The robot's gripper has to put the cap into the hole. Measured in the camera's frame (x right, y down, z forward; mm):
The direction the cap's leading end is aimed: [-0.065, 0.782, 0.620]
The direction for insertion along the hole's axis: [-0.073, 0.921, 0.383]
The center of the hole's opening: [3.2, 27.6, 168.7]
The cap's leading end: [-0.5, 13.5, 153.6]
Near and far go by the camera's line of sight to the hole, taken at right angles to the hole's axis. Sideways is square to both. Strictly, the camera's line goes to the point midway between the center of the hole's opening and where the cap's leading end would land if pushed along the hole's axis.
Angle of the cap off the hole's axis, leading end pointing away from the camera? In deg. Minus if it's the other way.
16
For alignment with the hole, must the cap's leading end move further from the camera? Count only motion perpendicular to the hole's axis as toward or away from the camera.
yes
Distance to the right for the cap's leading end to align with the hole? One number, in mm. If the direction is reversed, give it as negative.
4.6
